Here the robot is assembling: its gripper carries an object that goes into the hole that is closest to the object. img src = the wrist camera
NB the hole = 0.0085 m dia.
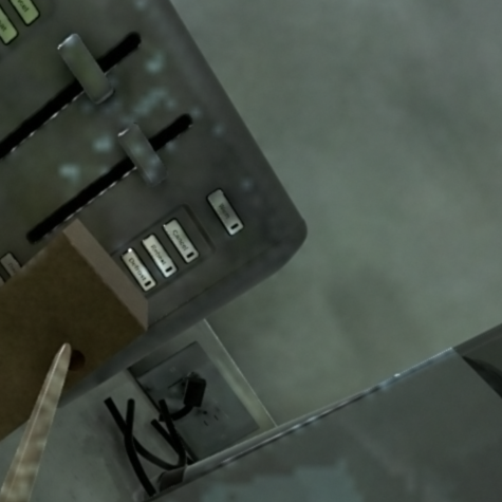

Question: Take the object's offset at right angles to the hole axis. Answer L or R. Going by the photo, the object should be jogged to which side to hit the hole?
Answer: R

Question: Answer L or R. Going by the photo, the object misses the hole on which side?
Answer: L

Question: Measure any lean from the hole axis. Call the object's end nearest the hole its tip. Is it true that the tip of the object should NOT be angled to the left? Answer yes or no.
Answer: yes

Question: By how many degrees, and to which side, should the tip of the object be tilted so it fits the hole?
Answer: 2° to the right

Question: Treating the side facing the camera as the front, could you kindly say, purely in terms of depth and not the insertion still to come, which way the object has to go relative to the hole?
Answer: Toward the back
